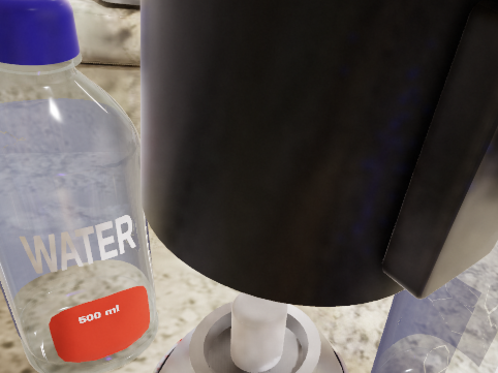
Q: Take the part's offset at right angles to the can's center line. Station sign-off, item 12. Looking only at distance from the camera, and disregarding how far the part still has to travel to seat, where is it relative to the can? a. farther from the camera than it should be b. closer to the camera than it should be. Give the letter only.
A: b
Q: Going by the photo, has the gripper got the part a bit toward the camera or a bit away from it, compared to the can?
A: A bit toward the camera, 3.8 mm.
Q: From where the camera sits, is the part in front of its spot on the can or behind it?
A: in front
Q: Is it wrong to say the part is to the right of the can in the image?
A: No
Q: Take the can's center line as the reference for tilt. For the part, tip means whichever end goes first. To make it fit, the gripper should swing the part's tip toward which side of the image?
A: Right
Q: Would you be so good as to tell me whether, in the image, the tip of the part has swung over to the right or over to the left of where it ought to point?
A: It has swung 4° over to the left.
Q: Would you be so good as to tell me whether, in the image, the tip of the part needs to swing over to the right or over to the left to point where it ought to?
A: It needs to swing 4° over to the right.
